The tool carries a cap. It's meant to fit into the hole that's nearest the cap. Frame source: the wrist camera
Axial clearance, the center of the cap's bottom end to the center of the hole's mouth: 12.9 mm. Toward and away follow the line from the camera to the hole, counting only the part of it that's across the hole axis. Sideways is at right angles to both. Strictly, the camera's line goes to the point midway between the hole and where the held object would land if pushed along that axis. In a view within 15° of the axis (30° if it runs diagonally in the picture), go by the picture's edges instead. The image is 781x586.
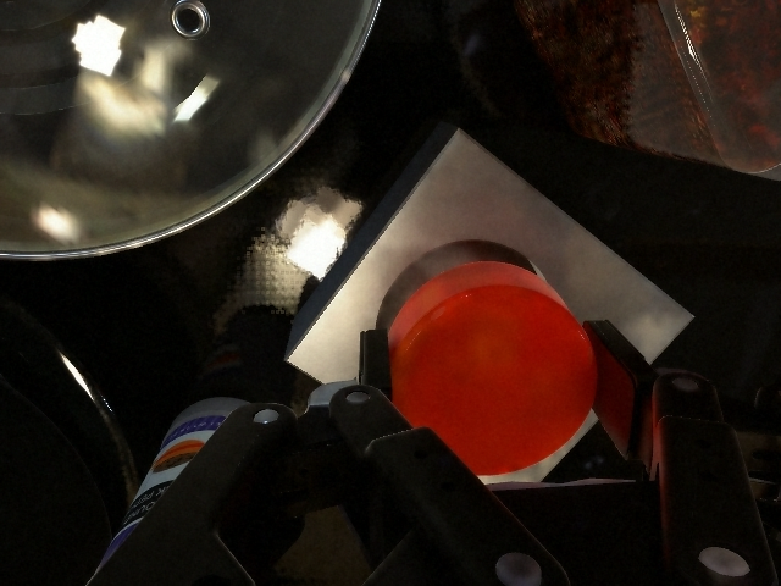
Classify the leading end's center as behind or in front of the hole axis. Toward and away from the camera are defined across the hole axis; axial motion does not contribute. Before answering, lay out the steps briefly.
Leading end at (479, 352), hole at (465, 329)
Gap along the axis ≈ 12.9 mm
Pushed straight in, it lands at (470, 336)
Its miss has a component of 8.5 px away from the viewer
Scale that way ≈ 2.9 px/mm
Offset = 8.5 / 2.9 = 2.9 mm
=> behind

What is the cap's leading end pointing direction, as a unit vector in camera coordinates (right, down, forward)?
[-0.03, -0.32, 0.95]

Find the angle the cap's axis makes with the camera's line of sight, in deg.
26 deg

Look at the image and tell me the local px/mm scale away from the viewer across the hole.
2.9

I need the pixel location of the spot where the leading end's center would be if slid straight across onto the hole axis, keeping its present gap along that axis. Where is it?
(473, 345)

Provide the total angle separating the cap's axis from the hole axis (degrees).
2 deg
